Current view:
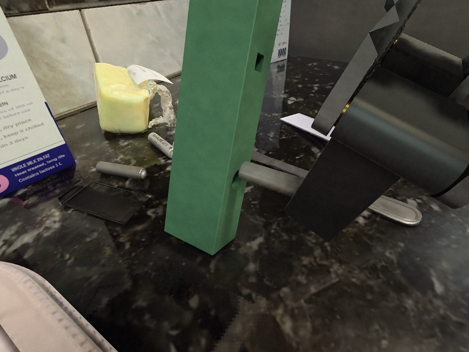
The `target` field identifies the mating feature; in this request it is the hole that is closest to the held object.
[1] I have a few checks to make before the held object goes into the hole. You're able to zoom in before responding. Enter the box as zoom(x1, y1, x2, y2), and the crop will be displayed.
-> zoom(210, 100, 330, 220)
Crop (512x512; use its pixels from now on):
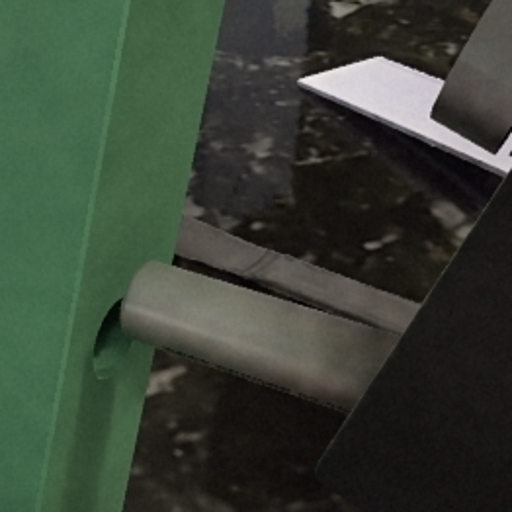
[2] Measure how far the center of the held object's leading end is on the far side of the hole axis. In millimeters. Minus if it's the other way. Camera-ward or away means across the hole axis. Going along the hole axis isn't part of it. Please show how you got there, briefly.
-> Leading end at (137, 298), hole at (115, 338)
Gap along the axis ≈ 3.2 mm
Pushed straight in, it lands at (114, 291)
Its miss has a component of 15.3 px to the near side
Scale that way ≈ 3.22 px/mm
Offset = 15.3 / 3.22 = 4.8 mm
=> -4.8
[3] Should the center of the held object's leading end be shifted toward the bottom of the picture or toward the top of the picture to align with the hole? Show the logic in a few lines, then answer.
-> Leading end at (137, 298), hole at (115, 338)
Gap along the axis ≈ 3.2 mm
Pushed straight in, it lands at (114, 291)
Its miss has a component of 44.9 px toward the top of the picture
Scale that way ≈ 7.8 px/mm
Offset = 44.9 / 7.8 = 5.8 mm
=> Down
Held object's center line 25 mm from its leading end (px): (325, 359)
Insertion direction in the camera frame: [-0.86, -0.29, 0.42]
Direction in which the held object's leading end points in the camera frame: [-0.86, -0.29, 0.42]
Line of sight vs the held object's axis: 66°
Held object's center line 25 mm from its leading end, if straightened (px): (325, 359)
